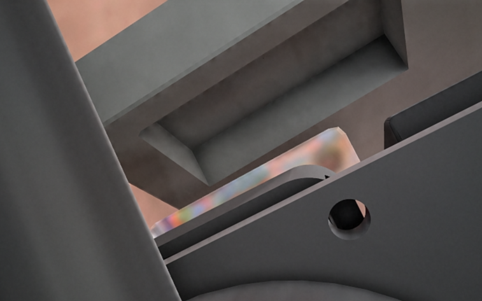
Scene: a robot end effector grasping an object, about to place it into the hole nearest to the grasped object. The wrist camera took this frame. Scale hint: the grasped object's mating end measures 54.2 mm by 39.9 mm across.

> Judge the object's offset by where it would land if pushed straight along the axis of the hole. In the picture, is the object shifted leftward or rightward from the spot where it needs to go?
It's shifted leftward.
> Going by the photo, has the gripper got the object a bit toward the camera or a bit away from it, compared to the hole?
A bit away from the camera, 36 mm.
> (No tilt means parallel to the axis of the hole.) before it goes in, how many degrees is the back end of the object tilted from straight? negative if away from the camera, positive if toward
-4.9°
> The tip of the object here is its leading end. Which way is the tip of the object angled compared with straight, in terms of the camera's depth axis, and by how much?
Toward the camera, 4.9°
